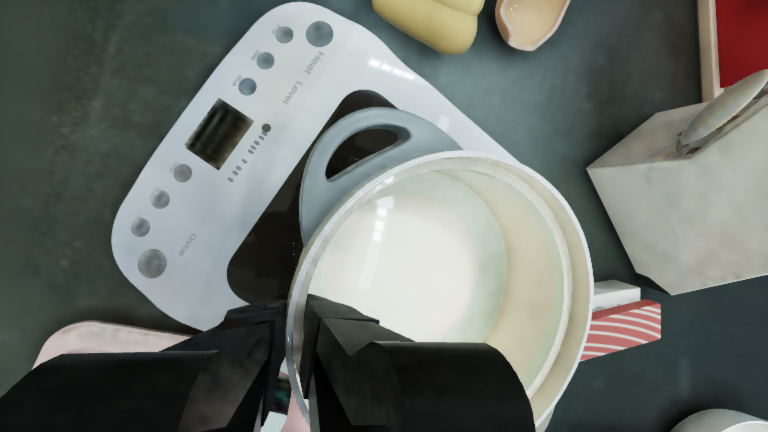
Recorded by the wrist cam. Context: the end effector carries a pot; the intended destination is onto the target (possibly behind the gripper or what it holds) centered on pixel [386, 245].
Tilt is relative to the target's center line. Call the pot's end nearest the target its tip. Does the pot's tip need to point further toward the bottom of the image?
Yes
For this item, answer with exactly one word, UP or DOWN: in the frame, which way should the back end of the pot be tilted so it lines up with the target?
UP
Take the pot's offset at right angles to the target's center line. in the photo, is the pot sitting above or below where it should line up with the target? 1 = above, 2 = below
2
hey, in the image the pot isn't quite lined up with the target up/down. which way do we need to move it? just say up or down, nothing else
up
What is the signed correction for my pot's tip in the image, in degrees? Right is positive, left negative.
3°
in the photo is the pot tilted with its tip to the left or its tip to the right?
left
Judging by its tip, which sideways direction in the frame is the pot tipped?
Left
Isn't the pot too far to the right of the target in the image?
Yes
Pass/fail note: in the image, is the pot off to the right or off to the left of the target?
Off to the right
